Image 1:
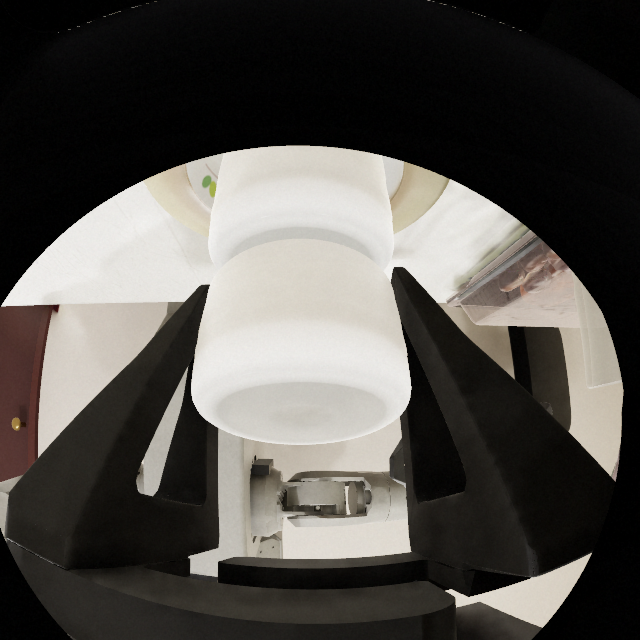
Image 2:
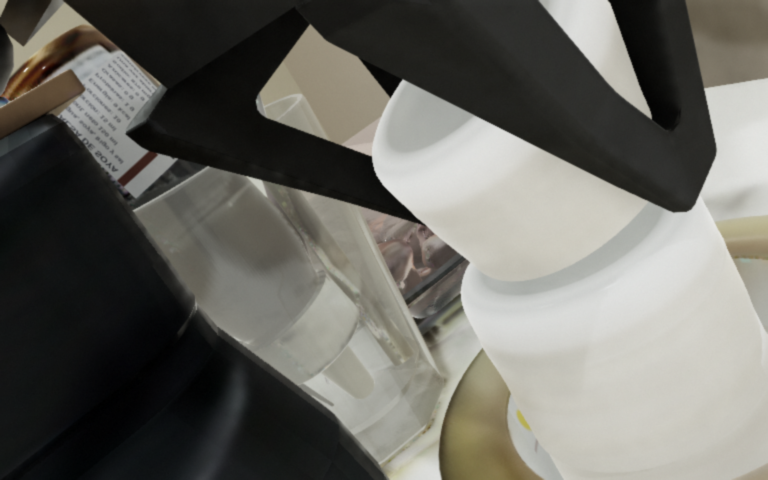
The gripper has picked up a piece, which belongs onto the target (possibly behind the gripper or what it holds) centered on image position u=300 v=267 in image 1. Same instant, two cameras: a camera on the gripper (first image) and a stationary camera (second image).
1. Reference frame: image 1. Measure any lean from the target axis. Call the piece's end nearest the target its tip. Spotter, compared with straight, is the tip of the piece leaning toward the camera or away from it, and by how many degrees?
Away from the camera, 20°
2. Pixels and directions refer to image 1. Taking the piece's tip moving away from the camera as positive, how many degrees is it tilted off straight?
20°
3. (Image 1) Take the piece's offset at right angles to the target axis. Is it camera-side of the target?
No.
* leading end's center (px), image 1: (300, 312)
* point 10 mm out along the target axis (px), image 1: (300, 300)
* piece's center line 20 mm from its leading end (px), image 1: (301, 375)
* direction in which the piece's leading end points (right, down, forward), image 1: [-0.04, -0.80, 0.60]
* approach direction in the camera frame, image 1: [-0.02, -0.95, 0.30]
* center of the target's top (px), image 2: (567, 234)
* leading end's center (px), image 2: (565, 170)
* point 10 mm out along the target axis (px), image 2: (546, 194)
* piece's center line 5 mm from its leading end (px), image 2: (550, 155)
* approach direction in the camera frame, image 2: [0.49, 0.81, 0.31]
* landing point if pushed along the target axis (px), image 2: (587, 215)
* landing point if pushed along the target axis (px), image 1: (301, 277)
